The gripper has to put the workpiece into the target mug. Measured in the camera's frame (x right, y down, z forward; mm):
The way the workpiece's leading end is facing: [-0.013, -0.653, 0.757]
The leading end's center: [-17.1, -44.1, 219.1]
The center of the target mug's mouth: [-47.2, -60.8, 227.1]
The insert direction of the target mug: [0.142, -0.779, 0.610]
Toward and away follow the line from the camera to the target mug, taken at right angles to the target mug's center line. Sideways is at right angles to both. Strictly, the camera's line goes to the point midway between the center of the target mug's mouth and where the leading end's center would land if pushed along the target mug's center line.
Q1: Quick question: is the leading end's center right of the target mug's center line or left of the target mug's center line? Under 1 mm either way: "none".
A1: right
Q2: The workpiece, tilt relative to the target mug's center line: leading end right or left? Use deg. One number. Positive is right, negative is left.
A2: -4
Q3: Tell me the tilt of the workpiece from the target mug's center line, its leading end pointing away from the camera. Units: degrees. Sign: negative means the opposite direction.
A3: 14
